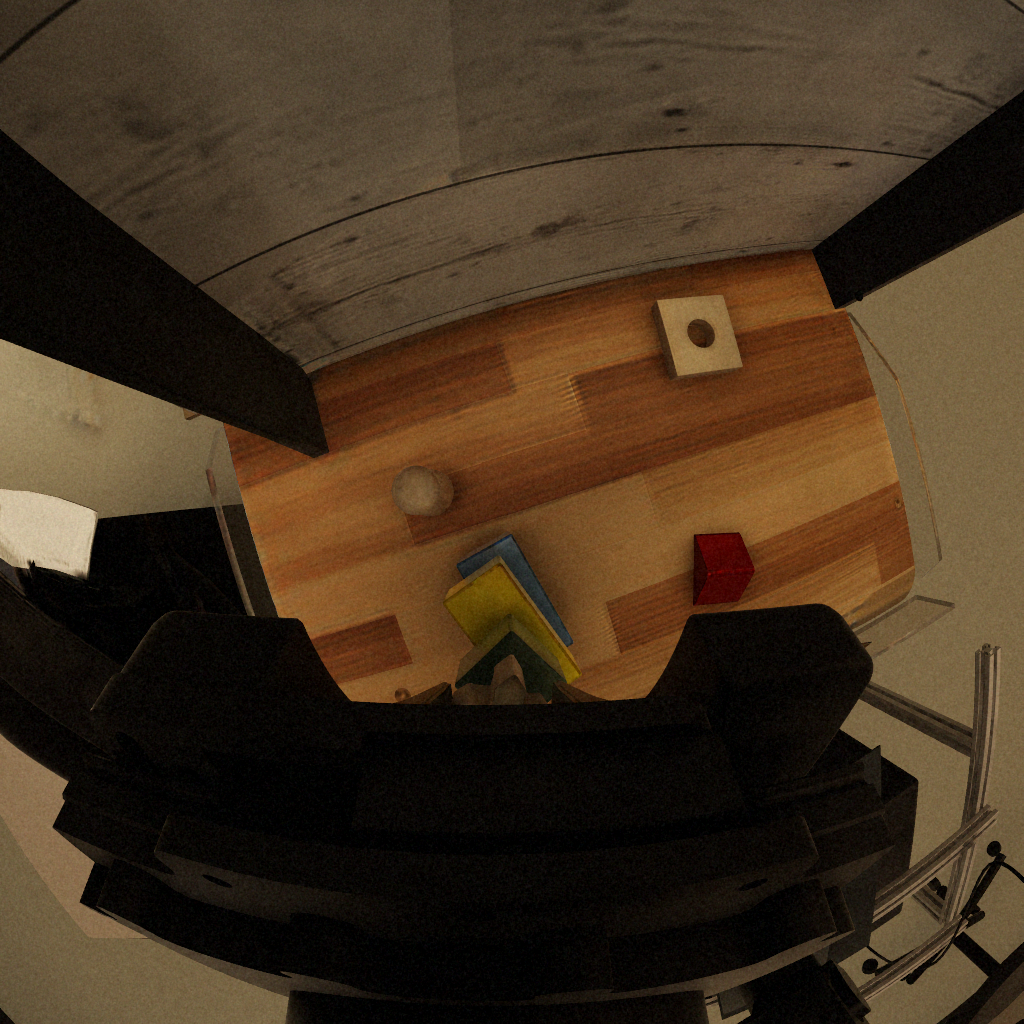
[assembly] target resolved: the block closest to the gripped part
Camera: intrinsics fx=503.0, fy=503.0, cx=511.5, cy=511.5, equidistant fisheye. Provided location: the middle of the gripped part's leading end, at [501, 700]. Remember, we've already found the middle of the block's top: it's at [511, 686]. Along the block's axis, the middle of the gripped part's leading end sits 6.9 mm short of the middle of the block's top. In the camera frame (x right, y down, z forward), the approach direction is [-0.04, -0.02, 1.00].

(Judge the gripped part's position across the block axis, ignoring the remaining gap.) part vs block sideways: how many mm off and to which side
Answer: 3.8 mm, left

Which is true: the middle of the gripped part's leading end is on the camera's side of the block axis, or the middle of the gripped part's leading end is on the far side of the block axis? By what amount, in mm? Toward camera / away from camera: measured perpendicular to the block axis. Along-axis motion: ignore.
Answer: 2.3 mm to the far side
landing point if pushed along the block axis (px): [501, 693]
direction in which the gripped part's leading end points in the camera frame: [-0.03, 0.04, 1.00]

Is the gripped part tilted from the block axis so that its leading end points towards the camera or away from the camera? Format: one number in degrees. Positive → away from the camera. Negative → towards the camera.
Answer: 3
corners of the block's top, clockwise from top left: [452, 686], [511, 630], [569, 683], [511, 737]
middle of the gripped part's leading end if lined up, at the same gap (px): [512, 693]
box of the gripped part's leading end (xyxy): [451, 652, 551, 745]

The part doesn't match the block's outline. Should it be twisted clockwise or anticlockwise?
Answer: anticlockwise

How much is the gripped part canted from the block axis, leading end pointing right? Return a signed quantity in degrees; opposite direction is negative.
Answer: 0
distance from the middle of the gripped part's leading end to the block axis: 4.4 mm
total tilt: 3 degrees
